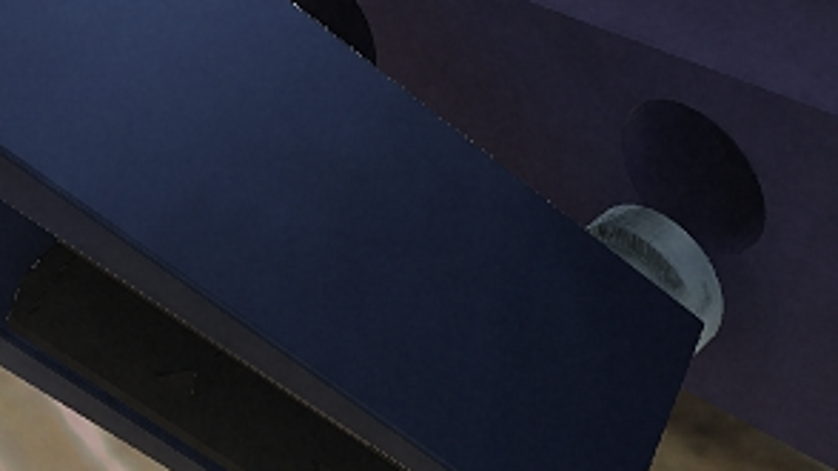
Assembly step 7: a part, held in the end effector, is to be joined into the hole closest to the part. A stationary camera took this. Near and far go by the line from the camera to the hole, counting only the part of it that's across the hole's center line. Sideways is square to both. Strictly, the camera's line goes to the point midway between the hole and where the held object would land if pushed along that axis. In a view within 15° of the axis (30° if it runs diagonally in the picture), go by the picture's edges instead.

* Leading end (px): (658, 274)
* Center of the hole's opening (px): (690, 178)
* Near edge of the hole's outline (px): (732, 138)
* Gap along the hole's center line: 3 mm
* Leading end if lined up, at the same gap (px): (672, 194)

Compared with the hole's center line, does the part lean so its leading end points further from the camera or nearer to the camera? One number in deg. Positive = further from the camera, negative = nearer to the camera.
5

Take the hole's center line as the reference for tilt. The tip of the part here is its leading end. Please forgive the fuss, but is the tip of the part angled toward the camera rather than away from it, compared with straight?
No

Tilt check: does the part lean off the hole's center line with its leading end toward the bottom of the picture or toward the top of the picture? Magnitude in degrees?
Down, 1 deg

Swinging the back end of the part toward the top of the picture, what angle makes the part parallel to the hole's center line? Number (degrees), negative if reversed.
-1

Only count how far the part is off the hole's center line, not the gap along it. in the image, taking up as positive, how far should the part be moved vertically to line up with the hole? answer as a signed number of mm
+5 mm

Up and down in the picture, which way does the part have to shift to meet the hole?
Up

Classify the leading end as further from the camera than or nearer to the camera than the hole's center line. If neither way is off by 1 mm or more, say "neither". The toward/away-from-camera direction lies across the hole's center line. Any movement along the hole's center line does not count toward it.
Further

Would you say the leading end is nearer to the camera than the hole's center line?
No
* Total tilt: 5 deg
